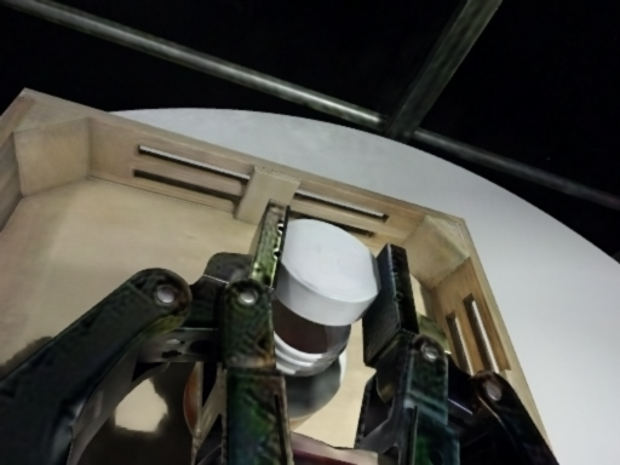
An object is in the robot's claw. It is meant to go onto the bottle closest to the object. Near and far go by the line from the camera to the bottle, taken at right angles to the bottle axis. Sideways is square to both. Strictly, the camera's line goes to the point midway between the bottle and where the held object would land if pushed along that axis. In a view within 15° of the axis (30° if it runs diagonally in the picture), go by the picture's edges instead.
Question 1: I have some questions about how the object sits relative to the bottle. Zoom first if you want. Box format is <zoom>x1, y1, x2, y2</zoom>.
<zoom>160, 180, 380, 400</zoom>
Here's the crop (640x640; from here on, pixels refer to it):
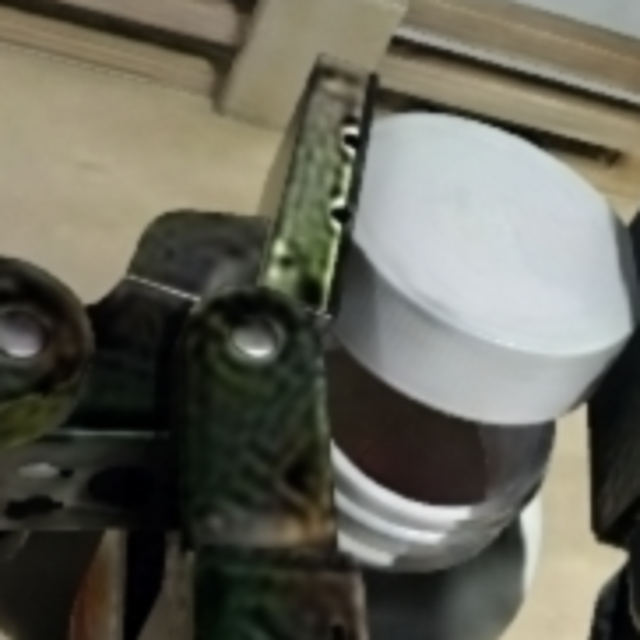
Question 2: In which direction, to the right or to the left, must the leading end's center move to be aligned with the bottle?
Right
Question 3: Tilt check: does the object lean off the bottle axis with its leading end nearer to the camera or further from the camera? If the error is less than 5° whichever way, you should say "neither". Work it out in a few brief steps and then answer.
If it were straight, the object would be seen about 42° from end-on
It's seen about 52° from end-on
Its upper end leans 52 - 42 = 10° further from the camera, so its leading end points nearer to the camera
Answer: Nearer
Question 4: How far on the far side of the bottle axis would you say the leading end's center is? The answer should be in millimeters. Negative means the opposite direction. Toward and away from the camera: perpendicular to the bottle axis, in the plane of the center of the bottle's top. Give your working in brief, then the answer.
Leading end at [455, 291], bottle at [429, 382]
Gap along the axis ≈ 11.1 mm
Pushed straight on, it lands at [421, 339]
Its miss has a component of 28.7 px further from the camera
Scale that way ≈ 6.41 px/mm
Offset = 28.7 / 6.41 = 4.5 mm
Answer: 4.5
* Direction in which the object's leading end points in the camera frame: [-0.38, 0.76, 0.54]
